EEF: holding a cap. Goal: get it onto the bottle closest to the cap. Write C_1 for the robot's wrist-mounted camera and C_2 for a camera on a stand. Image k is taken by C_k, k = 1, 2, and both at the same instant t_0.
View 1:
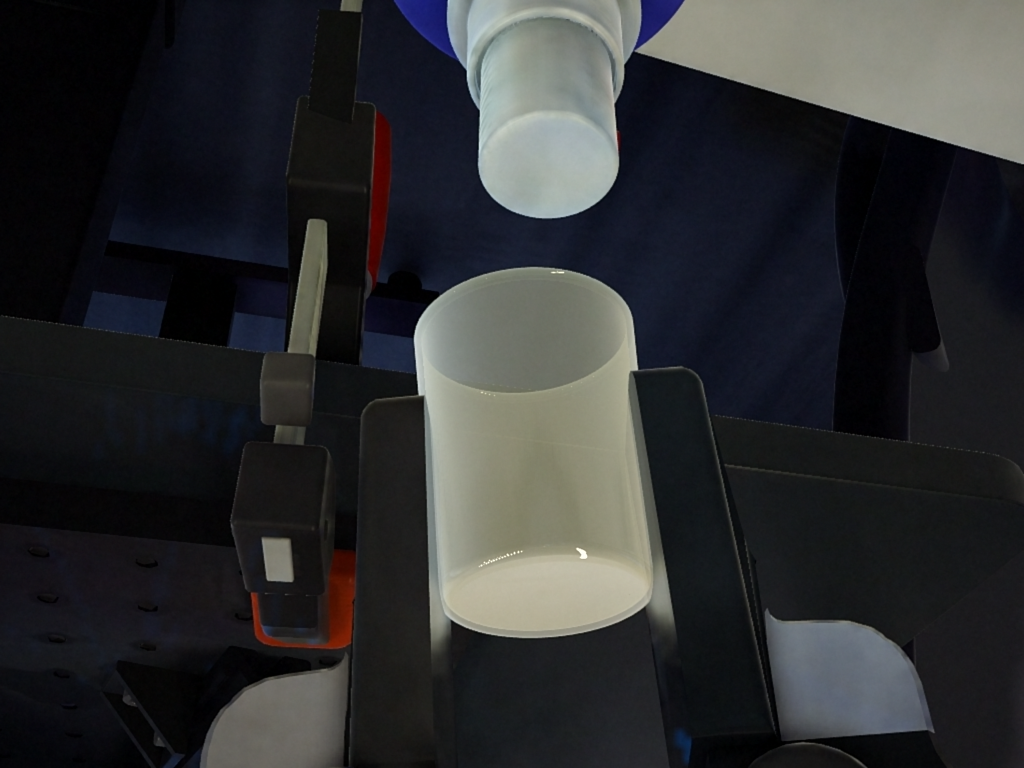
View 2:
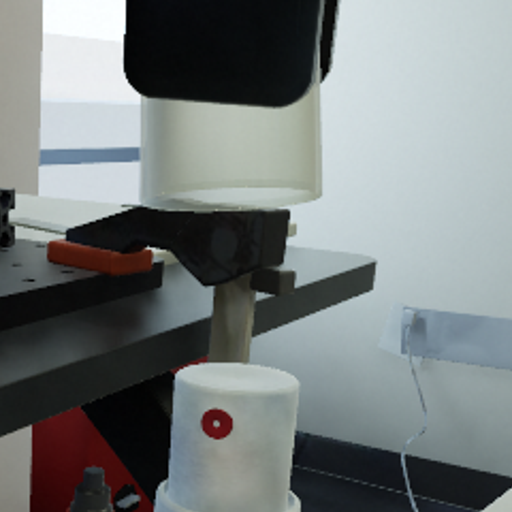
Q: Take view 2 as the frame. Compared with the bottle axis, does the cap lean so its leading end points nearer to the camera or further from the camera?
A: further

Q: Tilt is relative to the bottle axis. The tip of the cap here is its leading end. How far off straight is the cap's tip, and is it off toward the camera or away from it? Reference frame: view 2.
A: 3°, away from the camera

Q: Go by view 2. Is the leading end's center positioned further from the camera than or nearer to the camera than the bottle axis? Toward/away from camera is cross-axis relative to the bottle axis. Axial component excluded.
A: further

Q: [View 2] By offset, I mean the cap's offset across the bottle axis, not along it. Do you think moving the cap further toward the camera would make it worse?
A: No

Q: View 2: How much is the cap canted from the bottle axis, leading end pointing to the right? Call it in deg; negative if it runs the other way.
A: 5

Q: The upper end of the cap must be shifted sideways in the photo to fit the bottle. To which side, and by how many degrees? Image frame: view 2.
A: Right, 5°
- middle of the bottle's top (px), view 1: (548, 169)
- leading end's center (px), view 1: (523, 336)
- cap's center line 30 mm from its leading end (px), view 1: (547, 586)
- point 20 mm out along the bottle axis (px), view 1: (553, 290)
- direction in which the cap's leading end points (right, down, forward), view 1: [-0.07, -0.83, 0.55]
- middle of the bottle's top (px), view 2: (237, 375)
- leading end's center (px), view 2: (229, 198)
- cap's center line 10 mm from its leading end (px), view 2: (229, 120)
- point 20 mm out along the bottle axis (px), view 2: (250, 229)
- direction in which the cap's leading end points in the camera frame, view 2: [0.06, 0.93, 0.37]
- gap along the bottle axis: 23.4 mm
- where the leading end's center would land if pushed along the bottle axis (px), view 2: (215, 367)
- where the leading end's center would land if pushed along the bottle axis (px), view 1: (521, 193)
